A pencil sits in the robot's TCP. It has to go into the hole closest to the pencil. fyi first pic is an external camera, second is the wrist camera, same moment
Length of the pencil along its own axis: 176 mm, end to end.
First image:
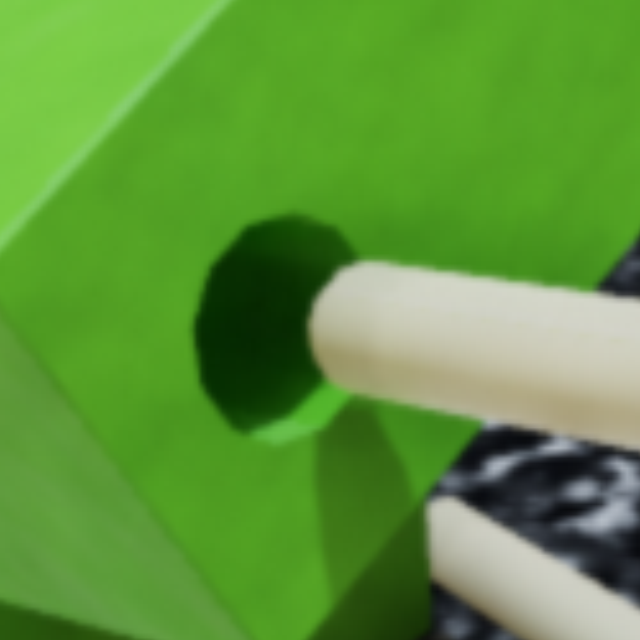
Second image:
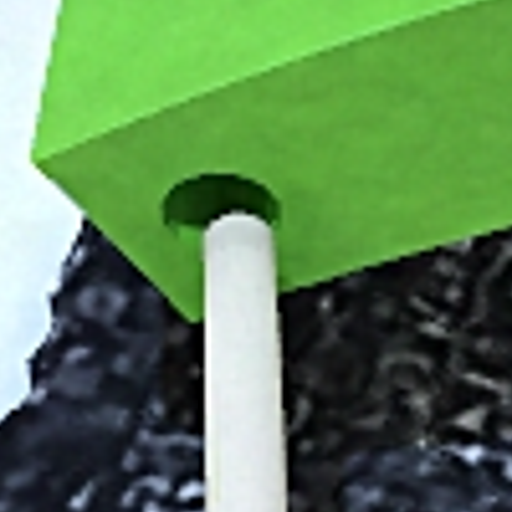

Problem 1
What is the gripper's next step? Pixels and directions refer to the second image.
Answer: Tilt the pencil's rear end 5° to the left, pivoting on its leading end. Move the pencil 2 mm to the left. Then guide it straight in.
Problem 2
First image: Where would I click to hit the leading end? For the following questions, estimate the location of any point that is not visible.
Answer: (342, 324)
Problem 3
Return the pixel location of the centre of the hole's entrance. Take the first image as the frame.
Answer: (285, 327)
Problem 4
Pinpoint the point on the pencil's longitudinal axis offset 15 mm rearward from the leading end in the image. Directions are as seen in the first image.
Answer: (538, 357)
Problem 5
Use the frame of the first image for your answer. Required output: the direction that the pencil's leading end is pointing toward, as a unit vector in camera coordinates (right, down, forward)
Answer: [-0.74, -0.11, 0.67]
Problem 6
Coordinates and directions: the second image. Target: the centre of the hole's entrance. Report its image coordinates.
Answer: (220, 213)
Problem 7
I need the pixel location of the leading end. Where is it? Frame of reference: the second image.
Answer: (238, 228)
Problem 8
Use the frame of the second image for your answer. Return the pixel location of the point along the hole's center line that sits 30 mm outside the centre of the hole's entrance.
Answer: (202, 407)
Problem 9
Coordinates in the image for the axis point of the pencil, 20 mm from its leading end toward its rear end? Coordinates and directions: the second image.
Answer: (242, 360)
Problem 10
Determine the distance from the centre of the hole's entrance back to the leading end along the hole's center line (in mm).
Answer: 3 mm
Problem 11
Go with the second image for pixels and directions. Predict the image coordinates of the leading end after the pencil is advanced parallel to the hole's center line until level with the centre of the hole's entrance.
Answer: (239, 213)
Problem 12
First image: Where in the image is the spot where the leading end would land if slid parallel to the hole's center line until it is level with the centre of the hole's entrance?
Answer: (312, 319)
